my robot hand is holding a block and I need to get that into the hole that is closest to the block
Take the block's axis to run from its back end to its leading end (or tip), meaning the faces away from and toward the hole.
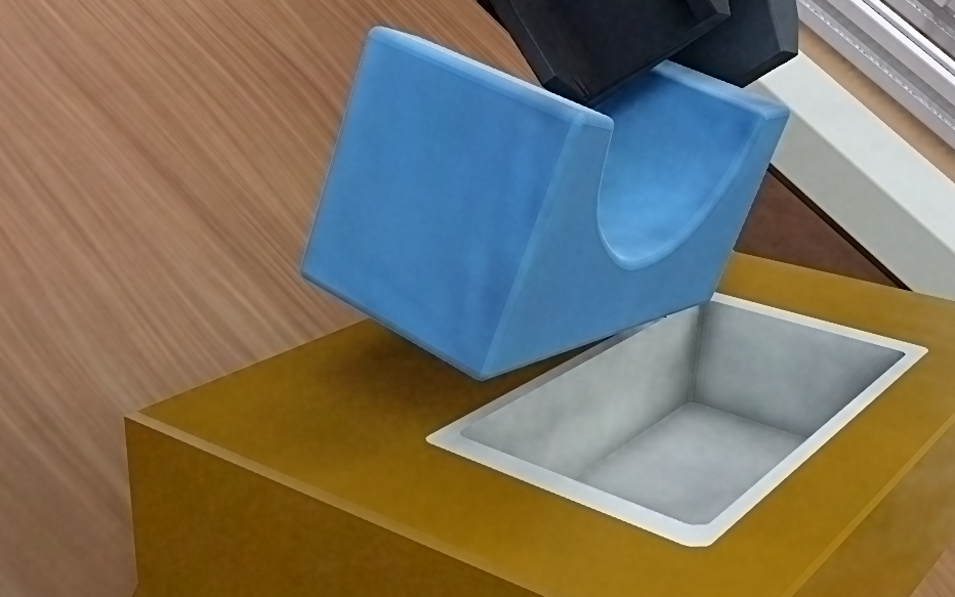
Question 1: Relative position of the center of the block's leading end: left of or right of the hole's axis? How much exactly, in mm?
Left, 24.6 mm
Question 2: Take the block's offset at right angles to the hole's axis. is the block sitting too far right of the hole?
no
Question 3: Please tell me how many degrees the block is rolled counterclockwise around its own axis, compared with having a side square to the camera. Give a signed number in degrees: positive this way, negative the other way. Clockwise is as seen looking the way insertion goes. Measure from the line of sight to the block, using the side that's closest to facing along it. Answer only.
-27
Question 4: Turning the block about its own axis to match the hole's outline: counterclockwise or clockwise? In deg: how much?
Clockwise, 1°
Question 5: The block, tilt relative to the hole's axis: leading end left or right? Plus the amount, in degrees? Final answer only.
Left, 13°
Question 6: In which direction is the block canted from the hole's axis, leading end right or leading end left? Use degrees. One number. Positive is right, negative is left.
-13
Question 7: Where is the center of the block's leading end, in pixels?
[525, 292]
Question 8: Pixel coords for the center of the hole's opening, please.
[701, 389]
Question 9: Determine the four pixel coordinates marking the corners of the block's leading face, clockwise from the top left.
[288, 278], [555, 228], [714, 302], [481, 386]
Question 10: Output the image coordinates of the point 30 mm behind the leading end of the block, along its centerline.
[594, 73]
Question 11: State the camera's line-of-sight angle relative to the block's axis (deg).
71°
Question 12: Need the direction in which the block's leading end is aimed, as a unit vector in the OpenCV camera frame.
[-0.26, 0.88, 0.39]
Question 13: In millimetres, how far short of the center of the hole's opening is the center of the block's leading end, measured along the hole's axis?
12.5 mm
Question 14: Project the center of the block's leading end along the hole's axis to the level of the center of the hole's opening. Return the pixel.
[521, 377]
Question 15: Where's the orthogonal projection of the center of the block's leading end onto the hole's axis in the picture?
[711, 303]
